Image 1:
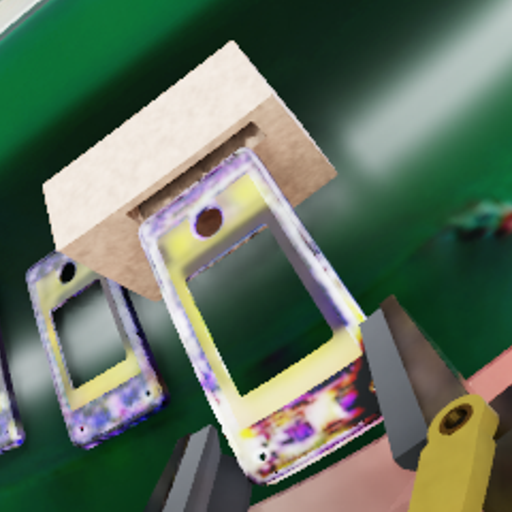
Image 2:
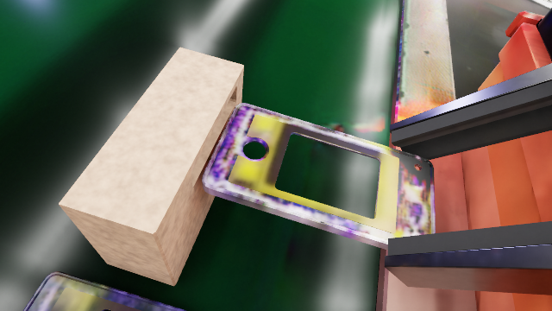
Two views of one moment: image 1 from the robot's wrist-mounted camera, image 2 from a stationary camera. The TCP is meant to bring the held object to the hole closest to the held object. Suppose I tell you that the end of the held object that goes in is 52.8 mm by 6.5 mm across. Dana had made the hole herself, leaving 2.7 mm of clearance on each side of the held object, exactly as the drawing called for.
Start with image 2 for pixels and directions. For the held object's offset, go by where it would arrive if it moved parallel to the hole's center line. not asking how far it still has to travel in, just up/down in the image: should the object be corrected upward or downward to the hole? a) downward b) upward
b
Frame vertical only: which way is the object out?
Toward the bottom
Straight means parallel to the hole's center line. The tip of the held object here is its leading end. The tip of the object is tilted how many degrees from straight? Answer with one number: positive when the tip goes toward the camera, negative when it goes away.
+2°
